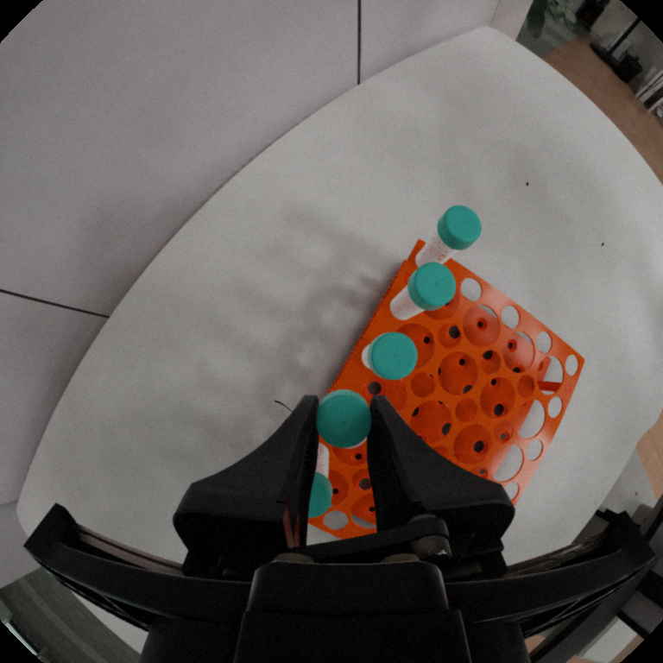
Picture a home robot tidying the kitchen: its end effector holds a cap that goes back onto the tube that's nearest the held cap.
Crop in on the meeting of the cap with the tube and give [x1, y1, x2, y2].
[280, 360, 410, 490]
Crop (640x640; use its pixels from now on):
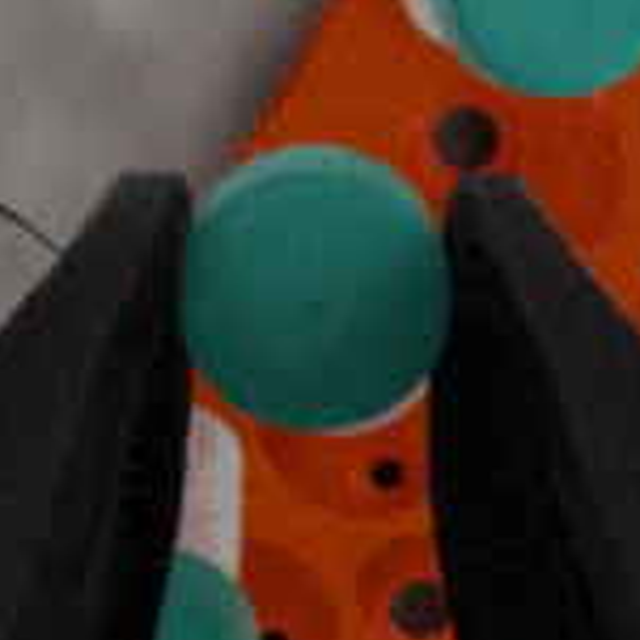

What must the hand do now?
Swing the cap's tail end 2° toward the top of the picture, pivoting on its leading end. Move the cap 3.0 mm to the right and 7.8 mm toward the bottom of the picture. Then slide it straight on.

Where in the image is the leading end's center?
[312, 274]

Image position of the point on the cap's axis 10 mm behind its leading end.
[314, 304]

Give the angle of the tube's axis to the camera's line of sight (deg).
14°

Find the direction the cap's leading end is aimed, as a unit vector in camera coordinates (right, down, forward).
[0.02, 0.05, 1.00]

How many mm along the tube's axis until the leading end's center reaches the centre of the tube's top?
Unclear when looking along the axis: probably 3 to 17 mm. A side view would settle it.

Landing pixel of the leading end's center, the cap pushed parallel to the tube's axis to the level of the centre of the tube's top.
[310, 255]

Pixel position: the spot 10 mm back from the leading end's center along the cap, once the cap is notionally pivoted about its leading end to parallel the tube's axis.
[316, 300]
